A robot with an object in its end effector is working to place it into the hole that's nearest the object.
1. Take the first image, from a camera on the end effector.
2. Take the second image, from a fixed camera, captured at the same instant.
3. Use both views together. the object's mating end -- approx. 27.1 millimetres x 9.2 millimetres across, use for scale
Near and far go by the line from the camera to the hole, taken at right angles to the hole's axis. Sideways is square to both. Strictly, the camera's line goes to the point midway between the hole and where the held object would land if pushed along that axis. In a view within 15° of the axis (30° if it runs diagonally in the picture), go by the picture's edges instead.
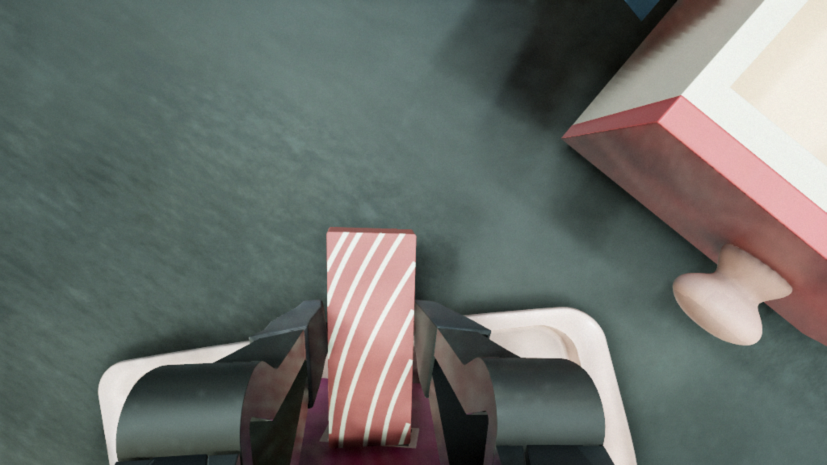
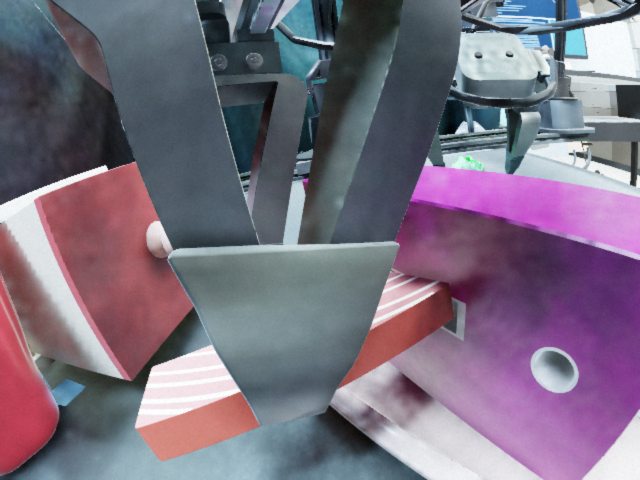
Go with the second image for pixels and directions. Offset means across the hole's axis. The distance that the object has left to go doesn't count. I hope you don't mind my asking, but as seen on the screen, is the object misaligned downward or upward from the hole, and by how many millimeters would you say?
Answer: Upward, 2.0 mm
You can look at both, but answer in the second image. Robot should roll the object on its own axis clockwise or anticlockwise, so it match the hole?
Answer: clockwise
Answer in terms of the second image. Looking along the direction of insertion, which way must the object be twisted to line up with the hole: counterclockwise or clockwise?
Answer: clockwise
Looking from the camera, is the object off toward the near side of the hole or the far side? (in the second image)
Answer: Near side
